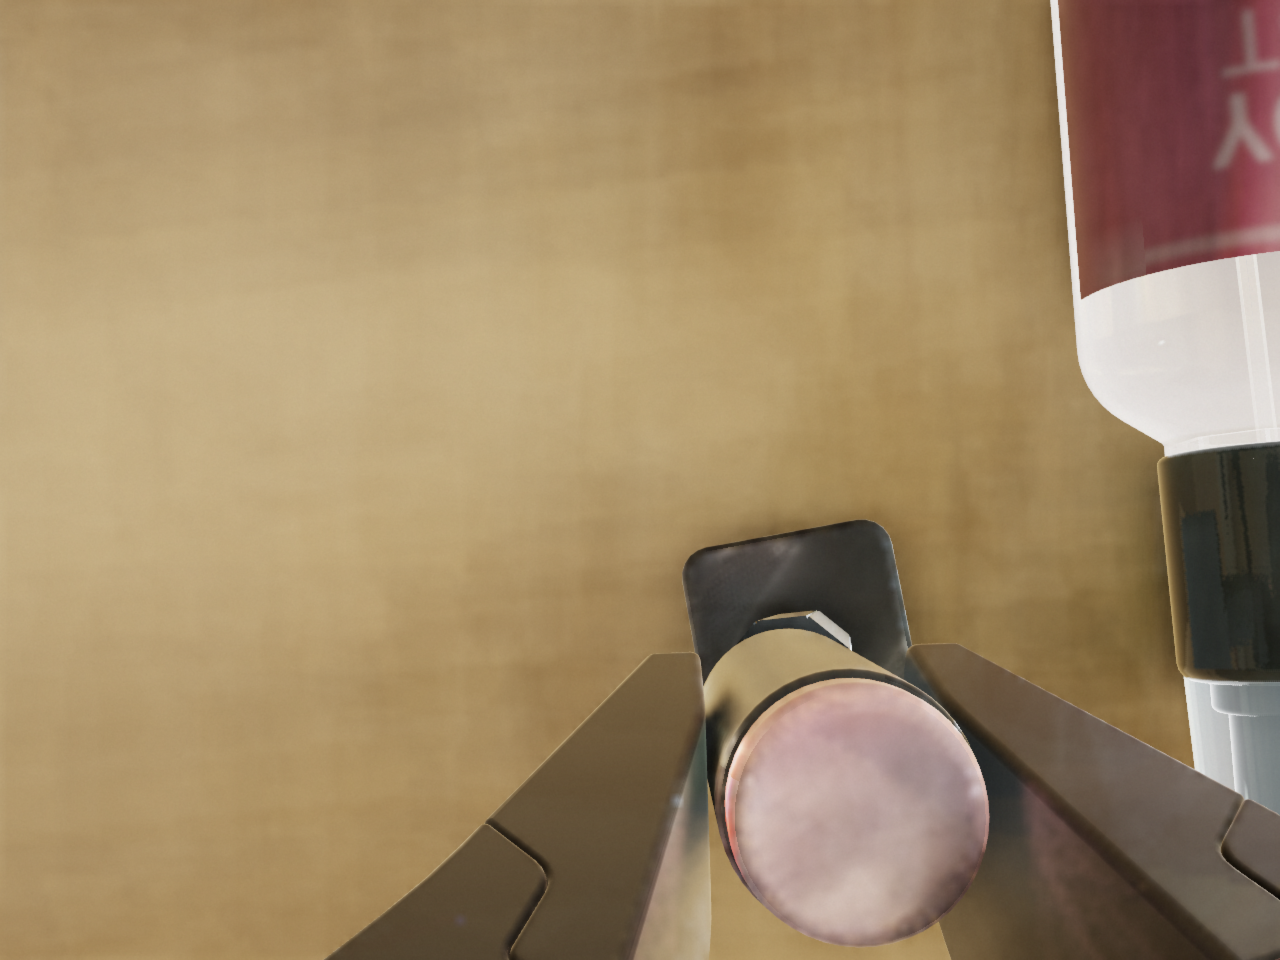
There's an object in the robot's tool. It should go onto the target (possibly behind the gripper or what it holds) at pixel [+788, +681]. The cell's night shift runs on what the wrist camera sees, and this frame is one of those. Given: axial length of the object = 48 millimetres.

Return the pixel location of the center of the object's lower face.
(789, 721)
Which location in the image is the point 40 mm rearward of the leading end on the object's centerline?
(844, 796)
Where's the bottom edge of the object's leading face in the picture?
(789, 814)
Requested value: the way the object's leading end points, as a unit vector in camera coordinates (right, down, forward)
[0.02, 0.06, 1.00]
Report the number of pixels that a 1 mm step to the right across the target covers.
10.6
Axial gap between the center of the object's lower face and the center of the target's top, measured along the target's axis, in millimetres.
Unclear when looking along the axis: about 0 to 4 mm. A side view would help.
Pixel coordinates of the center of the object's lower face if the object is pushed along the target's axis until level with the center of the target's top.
(790, 718)
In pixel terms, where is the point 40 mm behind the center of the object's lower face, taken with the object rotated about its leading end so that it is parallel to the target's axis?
(759, 781)
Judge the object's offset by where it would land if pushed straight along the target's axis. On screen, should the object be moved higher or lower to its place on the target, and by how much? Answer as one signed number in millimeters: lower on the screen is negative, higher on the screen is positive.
+3.5 mm
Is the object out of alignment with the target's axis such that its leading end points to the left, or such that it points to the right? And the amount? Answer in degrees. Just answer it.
Left, 7.6°
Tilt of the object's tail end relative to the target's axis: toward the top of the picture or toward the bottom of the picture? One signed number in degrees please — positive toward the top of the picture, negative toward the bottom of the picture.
-1.2
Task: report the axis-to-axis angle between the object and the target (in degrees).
7.7°
